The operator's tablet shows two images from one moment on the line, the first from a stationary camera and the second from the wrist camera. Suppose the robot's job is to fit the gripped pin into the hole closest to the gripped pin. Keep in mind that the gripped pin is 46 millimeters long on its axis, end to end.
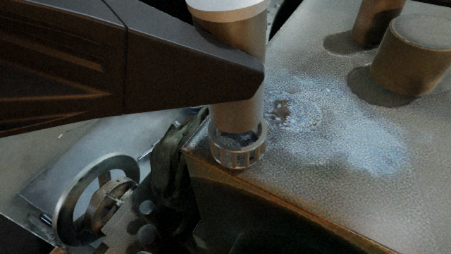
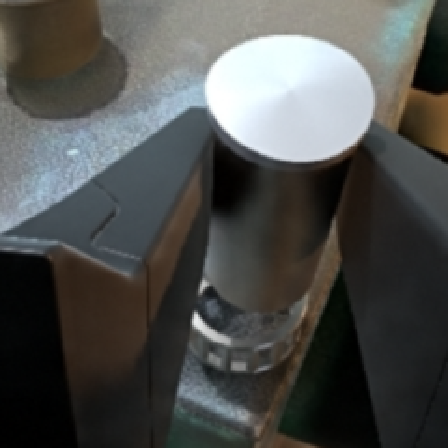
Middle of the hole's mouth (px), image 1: (237, 127)
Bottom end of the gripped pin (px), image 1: (236, 113)
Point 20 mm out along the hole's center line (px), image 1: (237, 91)
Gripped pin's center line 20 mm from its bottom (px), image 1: (233, 71)
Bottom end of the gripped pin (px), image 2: (260, 264)
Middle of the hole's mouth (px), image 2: (244, 291)
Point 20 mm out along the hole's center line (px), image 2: (249, 234)
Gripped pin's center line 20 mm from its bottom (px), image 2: (271, 202)
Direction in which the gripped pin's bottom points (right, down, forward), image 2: [-0.03, 0.68, 0.73]
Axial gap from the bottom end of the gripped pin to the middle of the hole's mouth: 10.9 mm
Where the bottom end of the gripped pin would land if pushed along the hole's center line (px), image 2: (257, 292)
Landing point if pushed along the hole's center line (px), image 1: (236, 132)
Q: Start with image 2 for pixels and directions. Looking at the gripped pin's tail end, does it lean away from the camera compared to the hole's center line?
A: No
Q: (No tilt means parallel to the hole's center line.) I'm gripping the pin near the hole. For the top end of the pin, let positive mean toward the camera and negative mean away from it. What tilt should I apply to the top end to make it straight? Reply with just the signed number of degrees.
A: -2
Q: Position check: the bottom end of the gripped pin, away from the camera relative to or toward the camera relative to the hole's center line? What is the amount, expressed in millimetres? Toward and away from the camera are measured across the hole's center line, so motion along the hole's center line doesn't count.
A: 0.0 mm
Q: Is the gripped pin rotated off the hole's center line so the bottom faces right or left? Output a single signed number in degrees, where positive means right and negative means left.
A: -1
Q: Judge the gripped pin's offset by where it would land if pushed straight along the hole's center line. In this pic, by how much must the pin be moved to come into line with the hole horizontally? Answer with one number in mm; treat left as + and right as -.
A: +2.5 mm
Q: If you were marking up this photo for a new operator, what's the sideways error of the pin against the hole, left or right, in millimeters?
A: Right, 2.5 mm
